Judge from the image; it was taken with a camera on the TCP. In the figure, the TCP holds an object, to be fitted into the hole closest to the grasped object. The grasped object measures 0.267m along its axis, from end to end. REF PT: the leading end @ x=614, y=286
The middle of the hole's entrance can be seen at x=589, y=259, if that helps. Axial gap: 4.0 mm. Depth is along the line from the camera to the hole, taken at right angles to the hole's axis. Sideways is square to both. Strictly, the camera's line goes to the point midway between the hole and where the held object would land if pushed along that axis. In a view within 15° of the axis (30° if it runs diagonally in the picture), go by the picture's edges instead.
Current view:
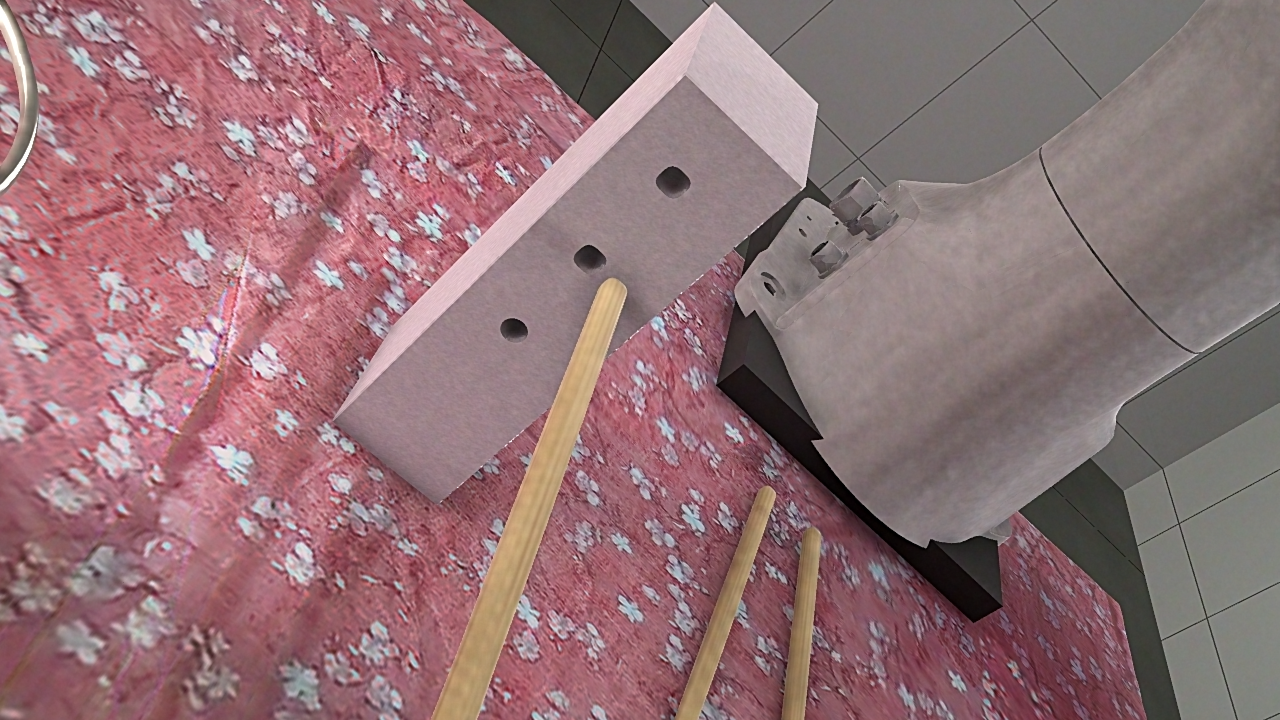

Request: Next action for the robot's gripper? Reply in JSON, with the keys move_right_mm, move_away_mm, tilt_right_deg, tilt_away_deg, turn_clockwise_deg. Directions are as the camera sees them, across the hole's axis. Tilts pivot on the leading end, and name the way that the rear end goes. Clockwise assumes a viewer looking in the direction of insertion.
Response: {"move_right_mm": -8.6, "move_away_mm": -2.3, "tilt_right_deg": 0, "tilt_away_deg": 1, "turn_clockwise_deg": 0}
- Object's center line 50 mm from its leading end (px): x=576, y=389
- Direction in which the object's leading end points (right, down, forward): [0.16, -0.52, 0.84]
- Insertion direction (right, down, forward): [0.17, -0.53, 0.83]
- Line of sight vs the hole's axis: 30 degrees
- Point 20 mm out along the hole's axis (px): x=573, y=297
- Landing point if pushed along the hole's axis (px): x=617, y=279
